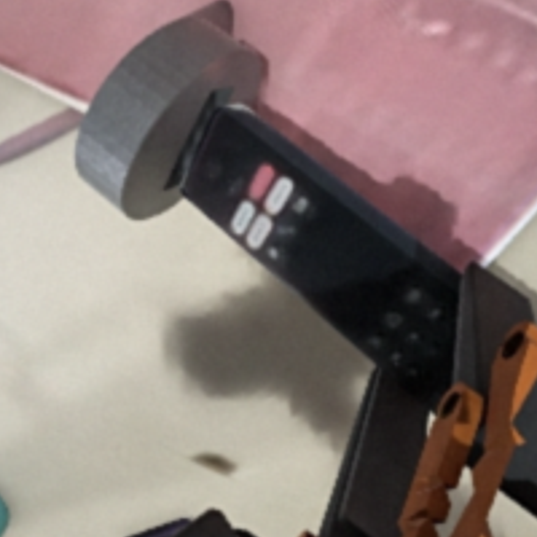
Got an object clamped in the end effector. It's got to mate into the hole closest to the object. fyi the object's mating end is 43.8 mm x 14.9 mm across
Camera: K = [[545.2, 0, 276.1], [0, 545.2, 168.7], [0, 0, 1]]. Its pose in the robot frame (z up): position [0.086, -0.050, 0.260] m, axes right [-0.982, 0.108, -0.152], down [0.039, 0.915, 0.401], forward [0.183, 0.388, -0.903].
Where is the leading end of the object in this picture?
[205, 145]
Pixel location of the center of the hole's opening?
[198, 139]
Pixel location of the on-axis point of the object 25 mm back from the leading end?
[253, 184]
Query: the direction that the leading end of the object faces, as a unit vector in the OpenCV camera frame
[-0.75, -0.60, 0.27]
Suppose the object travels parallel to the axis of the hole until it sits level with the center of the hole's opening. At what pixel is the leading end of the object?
[197, 139]
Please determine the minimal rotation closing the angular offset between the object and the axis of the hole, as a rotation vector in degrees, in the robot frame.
[-2, -3, 0]
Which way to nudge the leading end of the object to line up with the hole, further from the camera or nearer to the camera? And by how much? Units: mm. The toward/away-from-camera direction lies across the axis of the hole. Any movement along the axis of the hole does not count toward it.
Hard to tell from this view: probably between 9.0 mm nearer and 3.0 mm further. A closer look or another angle would help.
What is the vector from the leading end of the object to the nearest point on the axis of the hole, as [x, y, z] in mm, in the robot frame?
[0.0, 0.2, -0.3]
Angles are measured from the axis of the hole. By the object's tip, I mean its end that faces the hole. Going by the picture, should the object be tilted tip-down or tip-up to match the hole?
tip-down
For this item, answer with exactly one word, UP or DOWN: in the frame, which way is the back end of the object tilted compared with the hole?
DOWN
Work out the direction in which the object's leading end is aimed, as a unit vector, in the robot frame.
[0.76, -0.53, -0.37]
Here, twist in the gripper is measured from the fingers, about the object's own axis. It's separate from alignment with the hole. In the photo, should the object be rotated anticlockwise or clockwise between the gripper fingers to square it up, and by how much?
It should be rotated 6° clockwise between the fingers.
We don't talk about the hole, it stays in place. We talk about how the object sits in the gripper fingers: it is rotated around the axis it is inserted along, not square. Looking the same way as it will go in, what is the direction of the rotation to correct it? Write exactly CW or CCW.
CW
